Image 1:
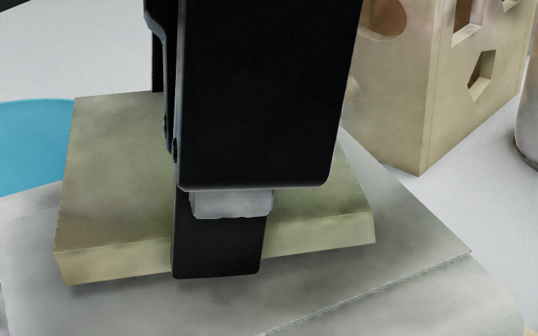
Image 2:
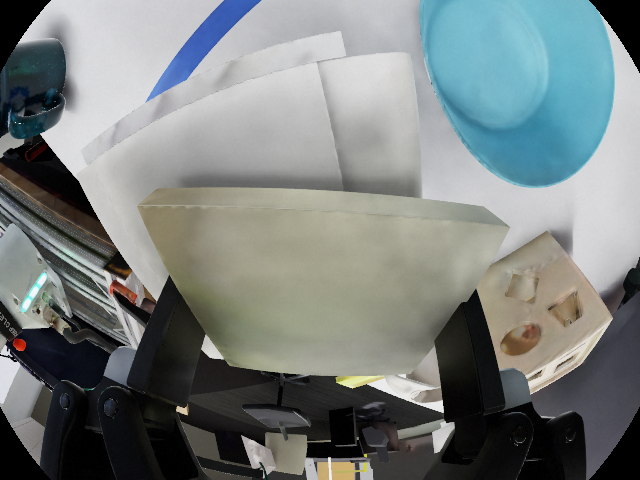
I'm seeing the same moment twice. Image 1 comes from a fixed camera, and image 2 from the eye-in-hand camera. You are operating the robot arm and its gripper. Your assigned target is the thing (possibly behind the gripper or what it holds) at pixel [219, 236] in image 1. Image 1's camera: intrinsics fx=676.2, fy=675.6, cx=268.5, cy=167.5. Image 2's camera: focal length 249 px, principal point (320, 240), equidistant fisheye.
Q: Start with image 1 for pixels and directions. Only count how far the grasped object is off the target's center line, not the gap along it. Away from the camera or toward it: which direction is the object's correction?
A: Toward the camera.

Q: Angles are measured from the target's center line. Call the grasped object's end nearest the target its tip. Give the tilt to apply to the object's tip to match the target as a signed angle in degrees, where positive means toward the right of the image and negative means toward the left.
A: +3.0°

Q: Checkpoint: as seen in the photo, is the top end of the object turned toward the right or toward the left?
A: right

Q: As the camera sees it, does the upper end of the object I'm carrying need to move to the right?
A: No

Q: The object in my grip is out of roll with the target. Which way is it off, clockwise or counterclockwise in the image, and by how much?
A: Clockwise, by 12.9°.

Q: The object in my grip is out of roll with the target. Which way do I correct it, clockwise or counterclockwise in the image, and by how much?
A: Counterclockwise, by 12.9°.
